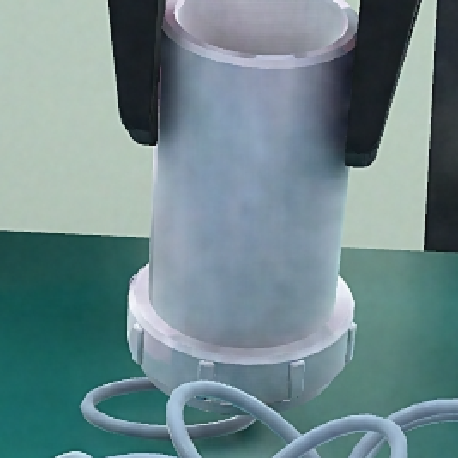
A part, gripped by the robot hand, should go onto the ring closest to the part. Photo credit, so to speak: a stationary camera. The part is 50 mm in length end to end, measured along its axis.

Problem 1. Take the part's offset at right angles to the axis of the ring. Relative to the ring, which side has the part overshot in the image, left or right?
Right
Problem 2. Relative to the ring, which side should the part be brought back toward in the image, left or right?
Left
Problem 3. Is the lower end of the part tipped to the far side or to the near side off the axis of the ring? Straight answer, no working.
Far side
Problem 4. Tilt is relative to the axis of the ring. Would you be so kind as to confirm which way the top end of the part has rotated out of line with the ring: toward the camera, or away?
Toward
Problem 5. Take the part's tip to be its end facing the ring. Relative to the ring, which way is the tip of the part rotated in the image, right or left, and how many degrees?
Left, 1.8 degrees
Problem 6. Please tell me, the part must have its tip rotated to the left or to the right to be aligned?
To the right.
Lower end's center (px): x=237, y=360
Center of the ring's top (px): x=170, y=401
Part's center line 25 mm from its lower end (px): x=248, y=199
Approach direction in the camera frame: [-0.03, 0.95, 0.30]
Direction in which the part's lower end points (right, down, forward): [-0.08, 0.80, 0.59]
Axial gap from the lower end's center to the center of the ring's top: 0.59 cm
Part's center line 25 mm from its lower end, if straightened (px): x=242, y=177
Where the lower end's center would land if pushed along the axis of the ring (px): x=236, y=402
